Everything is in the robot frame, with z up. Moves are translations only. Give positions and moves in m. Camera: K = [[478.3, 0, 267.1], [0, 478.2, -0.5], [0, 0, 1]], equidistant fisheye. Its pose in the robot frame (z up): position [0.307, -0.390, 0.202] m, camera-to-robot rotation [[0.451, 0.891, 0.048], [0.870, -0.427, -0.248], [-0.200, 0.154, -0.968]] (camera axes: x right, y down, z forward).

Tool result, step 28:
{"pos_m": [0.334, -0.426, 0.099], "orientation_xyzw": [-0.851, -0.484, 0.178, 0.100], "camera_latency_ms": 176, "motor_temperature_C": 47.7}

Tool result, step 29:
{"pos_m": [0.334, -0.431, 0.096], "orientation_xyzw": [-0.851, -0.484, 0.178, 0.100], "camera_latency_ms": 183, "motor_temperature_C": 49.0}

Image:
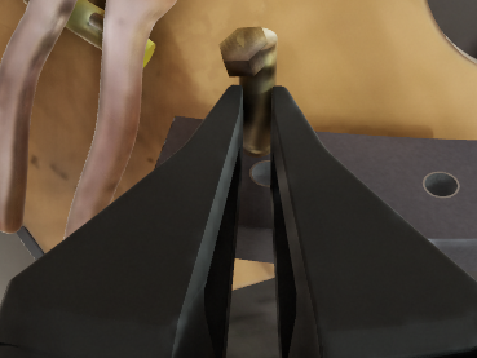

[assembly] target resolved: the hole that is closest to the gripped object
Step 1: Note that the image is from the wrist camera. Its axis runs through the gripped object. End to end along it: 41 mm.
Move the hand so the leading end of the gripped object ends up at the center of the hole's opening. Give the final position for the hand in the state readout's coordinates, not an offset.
[0.343, -0.432, 0.094]
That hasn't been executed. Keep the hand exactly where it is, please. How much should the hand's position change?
[0.000, 0.000, 0.000]
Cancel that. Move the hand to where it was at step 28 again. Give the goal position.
[0.334, -0.426, 0.099]
